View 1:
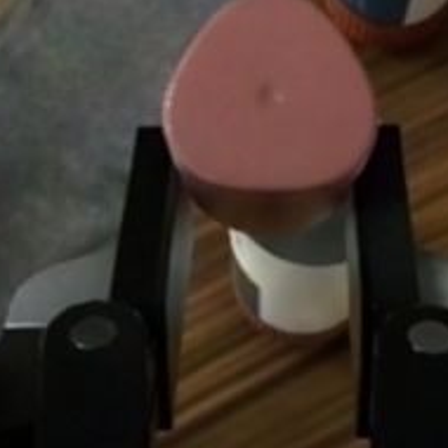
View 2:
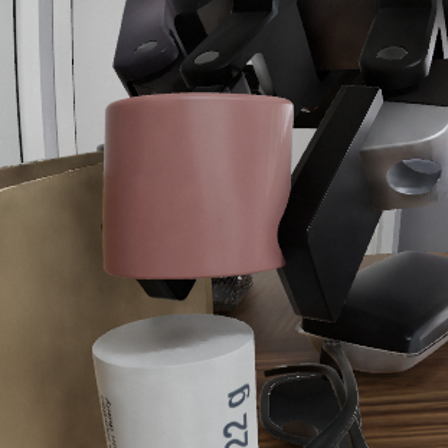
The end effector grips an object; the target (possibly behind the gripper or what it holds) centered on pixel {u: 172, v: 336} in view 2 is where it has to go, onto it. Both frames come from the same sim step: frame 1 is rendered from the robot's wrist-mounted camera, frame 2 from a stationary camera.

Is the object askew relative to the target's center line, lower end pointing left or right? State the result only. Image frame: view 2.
Left
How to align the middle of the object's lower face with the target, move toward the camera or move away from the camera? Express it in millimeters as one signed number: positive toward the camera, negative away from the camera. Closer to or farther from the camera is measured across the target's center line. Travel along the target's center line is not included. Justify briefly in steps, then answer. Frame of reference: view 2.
View 2: lower end at [196, 263], target at [172, 336]
View 1: lower end at [268, 139], target at [315, 177]
Let g be the gap along the axis, d the offset away from view 2's camera, and s the offset to the right in view 2
s ≈ 4.6 mm
In view 2 it looks 10.8 mm out along the axis: 0.95 g + 0.31 d - 0.01 s = 10.8
In view 1 it looks 4.3 mm out along the axis: 0.26 g - 0.69 d - 0.68 s = 4.3
Solving: g = 13.3 mm, d = -5.8 mm
So: -5.8
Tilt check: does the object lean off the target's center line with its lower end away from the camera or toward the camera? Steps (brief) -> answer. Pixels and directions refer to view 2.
If it were straight, the object would be seen about 78° from end-on
It's seen about 81° from end-on
Its upper end leans 81 - 78 = 3° away from the camera, so its lower end points toward the camera
So: Toward
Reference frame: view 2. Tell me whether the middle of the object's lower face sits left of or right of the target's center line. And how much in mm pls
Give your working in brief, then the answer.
Lower end at [196, 263], target at [172, 336]
Gap along the axis ≈ 13.3 mm
Pushed straight on, it lands at [201, 345]
Its miss has a component of 28.8 px right
Scale that way ≈ 6.21 px/mm
Offset = 28.8 / 6.21 = 4.6 mm
So: Right, 4.6 mm
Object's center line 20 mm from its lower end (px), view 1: [270, 103]
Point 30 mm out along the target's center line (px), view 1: [324, 118]
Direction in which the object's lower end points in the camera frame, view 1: [0.04, 0.31, 0.95]
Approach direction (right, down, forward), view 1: [0.04, 0.37, 0.93]
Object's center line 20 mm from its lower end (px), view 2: [193, 131]
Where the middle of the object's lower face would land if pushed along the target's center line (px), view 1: [267, 164]
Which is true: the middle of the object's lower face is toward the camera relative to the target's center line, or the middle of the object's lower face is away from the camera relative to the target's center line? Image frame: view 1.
Away
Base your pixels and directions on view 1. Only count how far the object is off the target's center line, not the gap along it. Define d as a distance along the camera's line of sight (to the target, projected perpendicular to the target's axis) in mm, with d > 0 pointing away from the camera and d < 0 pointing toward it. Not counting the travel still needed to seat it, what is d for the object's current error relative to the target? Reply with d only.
1.3
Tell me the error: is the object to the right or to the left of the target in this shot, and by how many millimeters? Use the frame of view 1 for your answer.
To the left, 7.3 millimeters
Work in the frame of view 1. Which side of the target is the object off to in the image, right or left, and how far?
Left, 7.3 mm
